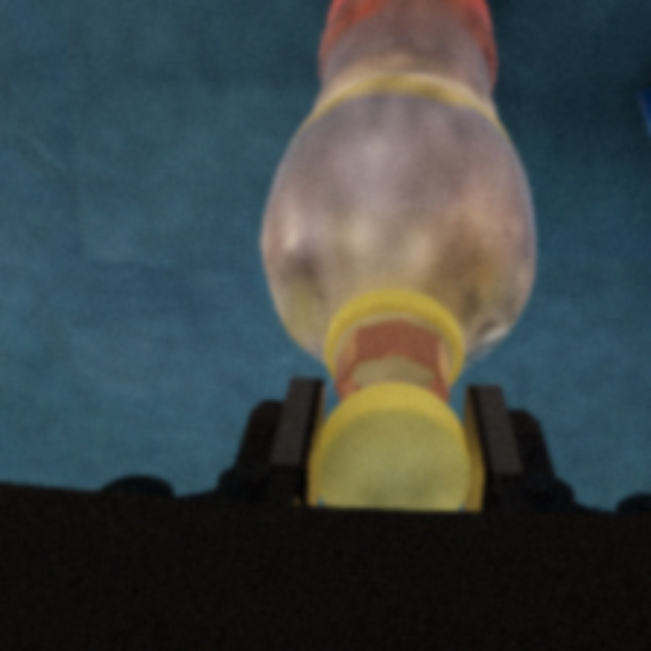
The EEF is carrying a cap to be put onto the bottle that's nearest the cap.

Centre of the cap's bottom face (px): [392, 447]
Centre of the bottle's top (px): [392, 393]
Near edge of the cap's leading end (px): [394, 380]
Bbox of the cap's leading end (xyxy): [319, 380, 464, 510]
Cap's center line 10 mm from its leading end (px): [393, 470]
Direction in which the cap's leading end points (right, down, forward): [0.00, -0.26, 0.96]
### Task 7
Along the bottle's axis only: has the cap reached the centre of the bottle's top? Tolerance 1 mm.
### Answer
No
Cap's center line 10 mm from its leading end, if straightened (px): [390, 484]
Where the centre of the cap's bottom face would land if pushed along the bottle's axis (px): [394, 410]
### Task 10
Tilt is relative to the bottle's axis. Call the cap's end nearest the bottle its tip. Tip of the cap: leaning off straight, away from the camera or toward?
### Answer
Away
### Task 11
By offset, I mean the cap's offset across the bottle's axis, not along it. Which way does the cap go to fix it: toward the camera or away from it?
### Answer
Toward the camera, 4.9 mm.
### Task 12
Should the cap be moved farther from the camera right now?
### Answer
No
